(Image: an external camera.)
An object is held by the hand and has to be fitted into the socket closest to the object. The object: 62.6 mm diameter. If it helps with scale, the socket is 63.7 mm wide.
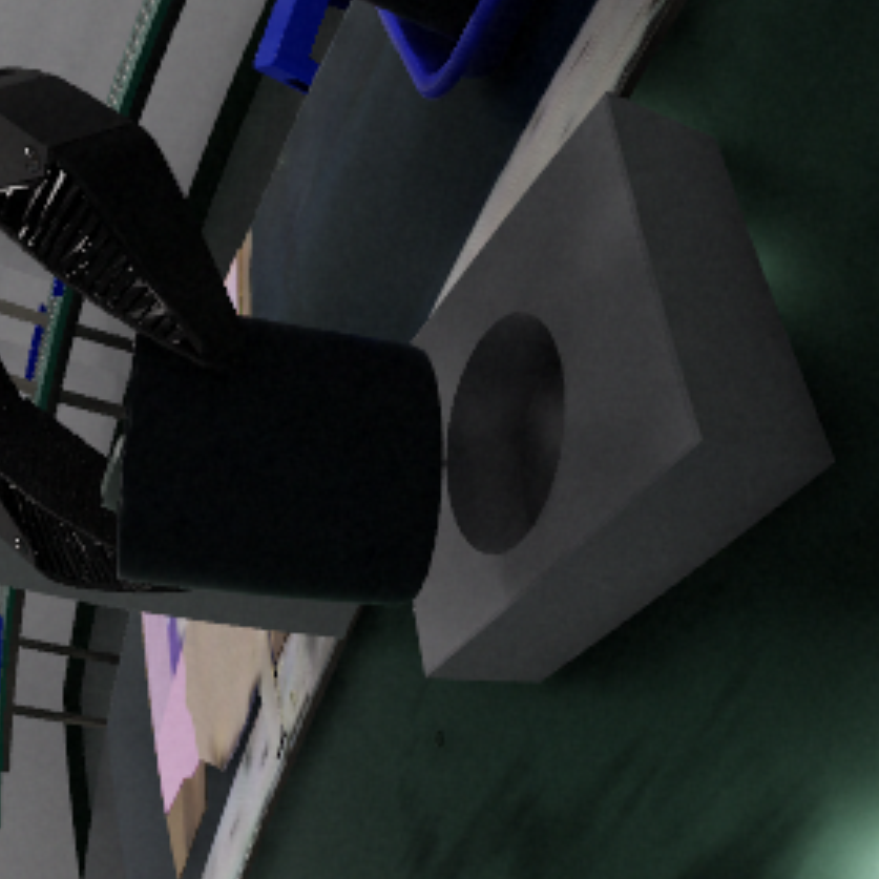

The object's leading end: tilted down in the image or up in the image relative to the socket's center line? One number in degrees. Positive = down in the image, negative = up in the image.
-4
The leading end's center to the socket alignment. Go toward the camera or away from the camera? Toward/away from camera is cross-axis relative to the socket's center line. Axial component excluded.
away
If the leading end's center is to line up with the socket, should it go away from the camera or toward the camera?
away
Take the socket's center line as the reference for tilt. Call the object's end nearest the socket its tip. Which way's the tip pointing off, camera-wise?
Toward the camera.
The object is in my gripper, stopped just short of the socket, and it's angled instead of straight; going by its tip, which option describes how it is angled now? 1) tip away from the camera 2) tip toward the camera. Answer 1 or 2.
2
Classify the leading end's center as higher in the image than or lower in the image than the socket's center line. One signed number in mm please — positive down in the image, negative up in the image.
14.8
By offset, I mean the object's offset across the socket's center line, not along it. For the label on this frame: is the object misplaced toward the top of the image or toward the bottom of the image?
Bottom
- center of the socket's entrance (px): [499, 432]
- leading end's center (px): [409, 475]
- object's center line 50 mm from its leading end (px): [204, 449]
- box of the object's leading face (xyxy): [379, 347, 446, 603]
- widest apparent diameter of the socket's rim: 245 px
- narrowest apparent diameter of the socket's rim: 115 px
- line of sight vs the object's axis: 75 degrees
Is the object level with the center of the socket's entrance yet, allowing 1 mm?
no
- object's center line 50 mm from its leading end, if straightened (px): [210, 434]
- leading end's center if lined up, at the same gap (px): [408, 413]
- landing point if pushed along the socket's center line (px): [502, 490]
